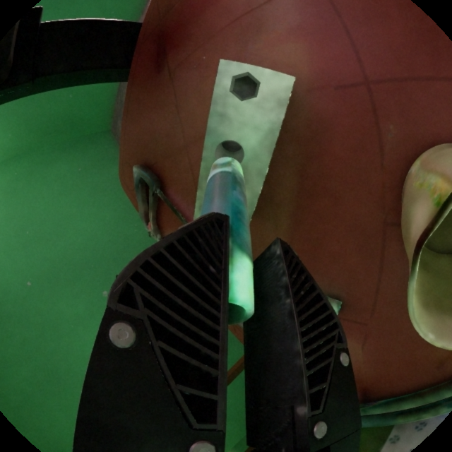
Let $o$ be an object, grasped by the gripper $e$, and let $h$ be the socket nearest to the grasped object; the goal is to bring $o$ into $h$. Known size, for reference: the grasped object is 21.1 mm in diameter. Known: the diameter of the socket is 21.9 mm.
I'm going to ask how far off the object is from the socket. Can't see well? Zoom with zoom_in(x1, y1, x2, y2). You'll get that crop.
zoom_in(180, 130, 300, 250)
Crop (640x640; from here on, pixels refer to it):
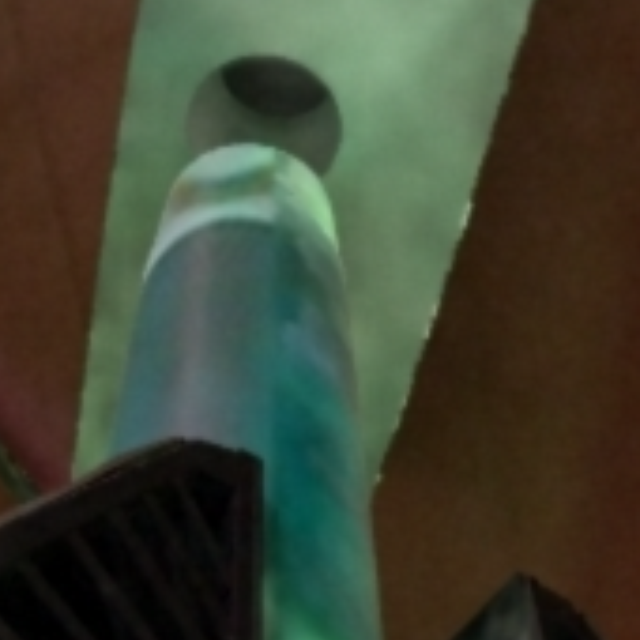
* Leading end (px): (248, 219)
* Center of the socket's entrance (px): (263, 129)
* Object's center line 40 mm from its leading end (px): (238, 411)
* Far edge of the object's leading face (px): (231, 290)
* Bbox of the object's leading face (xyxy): [164, 142, 331, 291]
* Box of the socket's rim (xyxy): [185, 55, 341, 200]
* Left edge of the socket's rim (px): (186, 112)
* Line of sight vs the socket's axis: 19 degrees
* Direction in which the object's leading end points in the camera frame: [0.02, -0.65, 0.76]
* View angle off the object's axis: 25 degrees
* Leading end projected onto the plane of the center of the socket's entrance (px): (264, 145)

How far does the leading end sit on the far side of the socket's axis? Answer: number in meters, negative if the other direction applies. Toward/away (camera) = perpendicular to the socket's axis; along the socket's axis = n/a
0.0023

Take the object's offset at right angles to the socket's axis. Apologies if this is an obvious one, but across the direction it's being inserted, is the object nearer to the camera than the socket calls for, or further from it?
further

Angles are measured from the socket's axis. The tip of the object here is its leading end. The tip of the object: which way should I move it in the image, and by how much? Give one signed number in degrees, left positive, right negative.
-4°

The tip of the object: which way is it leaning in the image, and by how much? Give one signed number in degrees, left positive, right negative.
4°
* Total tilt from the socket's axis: 4 degrees
